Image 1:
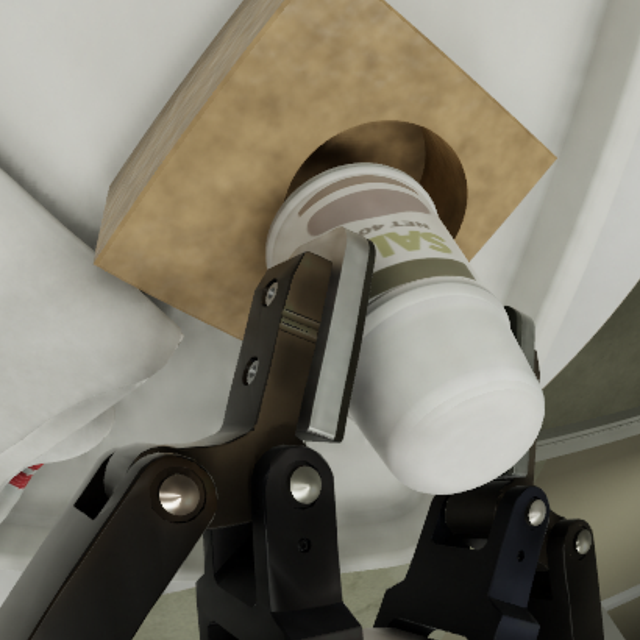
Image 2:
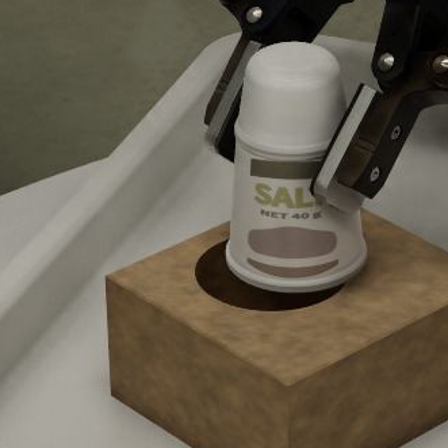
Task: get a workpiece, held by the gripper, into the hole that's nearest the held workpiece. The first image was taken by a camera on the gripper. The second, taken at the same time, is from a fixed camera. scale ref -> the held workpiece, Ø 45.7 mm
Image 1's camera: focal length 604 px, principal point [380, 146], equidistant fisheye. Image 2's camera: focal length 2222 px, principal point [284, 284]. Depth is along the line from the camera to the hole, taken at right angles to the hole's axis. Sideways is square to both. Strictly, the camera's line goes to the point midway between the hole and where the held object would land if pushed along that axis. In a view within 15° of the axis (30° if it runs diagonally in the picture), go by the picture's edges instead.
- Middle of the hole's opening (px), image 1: [378, 213]
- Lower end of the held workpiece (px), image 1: [353, 245]
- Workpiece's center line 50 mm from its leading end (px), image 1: [429, 370]
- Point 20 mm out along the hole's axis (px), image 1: [405, 253]
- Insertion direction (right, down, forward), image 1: [-0.30, -0.37, 0.88]
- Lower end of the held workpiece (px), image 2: [296, 256]
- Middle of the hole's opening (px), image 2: [272, 270]
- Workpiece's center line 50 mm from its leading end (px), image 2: [293, 119]
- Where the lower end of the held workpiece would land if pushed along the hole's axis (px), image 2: [296, 259]
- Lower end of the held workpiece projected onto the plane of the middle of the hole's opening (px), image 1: [352, 242]
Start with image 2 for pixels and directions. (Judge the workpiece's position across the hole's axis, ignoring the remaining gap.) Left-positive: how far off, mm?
-7.9 mm
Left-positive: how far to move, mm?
7.9 mm
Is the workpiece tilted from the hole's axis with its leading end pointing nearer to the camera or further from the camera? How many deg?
Further, 1°
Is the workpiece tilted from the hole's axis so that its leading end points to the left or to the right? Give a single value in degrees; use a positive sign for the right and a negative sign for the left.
1
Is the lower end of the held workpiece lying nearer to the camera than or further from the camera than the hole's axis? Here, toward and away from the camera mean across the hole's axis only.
Further
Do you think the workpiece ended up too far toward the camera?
No
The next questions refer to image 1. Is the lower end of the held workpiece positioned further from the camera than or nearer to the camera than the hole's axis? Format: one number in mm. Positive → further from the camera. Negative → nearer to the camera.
3.7
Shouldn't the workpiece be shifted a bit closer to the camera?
Yes
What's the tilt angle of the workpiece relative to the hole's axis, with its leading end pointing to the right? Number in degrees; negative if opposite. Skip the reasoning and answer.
-1
